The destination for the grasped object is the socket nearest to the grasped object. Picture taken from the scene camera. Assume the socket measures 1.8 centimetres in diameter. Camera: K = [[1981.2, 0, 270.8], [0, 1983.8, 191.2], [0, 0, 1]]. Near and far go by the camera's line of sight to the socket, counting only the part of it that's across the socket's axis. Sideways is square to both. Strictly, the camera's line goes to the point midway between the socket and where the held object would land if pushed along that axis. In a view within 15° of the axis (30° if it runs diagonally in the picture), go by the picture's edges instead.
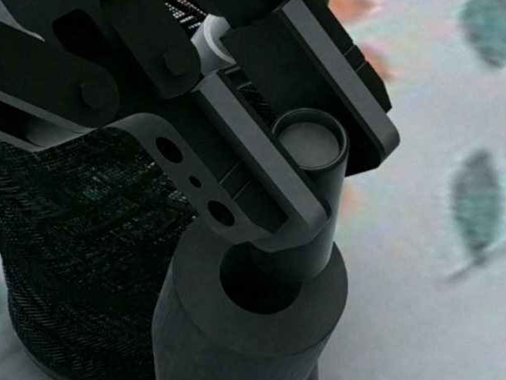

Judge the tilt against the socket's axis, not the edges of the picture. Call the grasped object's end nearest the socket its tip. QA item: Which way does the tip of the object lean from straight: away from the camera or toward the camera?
The tip leans 3° toward the camera.
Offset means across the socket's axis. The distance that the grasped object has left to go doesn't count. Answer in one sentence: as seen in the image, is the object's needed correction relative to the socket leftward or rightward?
Its needed correction is leftward.
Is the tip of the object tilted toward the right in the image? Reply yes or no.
yes
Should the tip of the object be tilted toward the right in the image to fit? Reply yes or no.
no
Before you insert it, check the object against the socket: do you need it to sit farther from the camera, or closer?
Closer
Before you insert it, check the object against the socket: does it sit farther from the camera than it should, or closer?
Farther
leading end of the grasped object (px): (289, 247)
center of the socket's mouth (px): (261, 275)
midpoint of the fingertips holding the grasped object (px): (310, 170)
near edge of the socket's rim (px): (245, 310)
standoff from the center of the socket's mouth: 8.2 mm
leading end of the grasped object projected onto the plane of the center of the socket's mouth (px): (282, 264)
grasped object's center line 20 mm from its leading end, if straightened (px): (309, 204)
